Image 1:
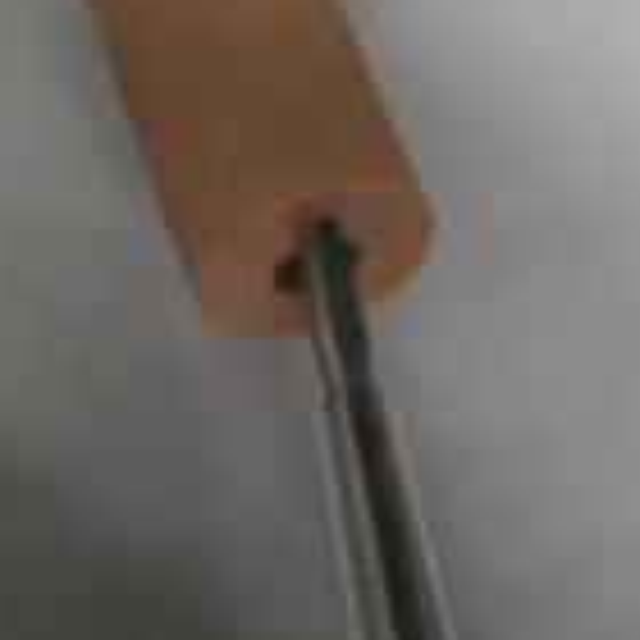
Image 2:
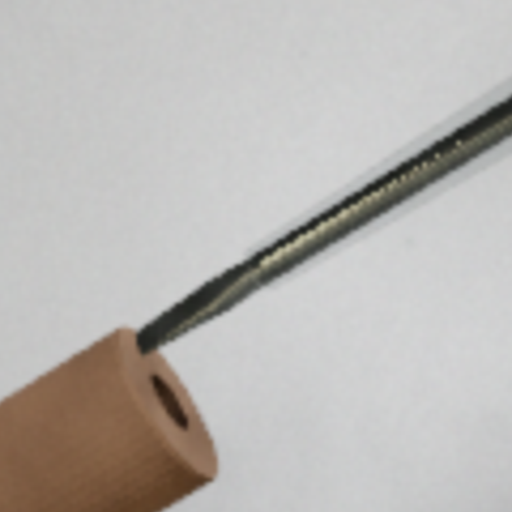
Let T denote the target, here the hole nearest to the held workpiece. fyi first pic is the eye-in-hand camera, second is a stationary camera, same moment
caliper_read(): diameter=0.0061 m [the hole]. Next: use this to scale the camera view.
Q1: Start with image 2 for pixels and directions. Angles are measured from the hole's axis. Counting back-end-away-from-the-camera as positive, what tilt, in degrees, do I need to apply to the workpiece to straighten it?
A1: 11 degrees
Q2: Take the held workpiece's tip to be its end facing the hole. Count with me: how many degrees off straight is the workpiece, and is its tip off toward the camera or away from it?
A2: 11 degrees, away from the camera.
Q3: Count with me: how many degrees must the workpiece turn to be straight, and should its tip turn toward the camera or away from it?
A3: 11 degrees, toward the camera.
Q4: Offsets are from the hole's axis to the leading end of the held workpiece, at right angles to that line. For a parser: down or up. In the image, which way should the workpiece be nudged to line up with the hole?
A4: down
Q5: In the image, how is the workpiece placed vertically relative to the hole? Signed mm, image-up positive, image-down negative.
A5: +6 mm
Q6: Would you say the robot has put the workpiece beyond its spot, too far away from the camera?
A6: No
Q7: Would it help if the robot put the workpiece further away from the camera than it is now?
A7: Yes
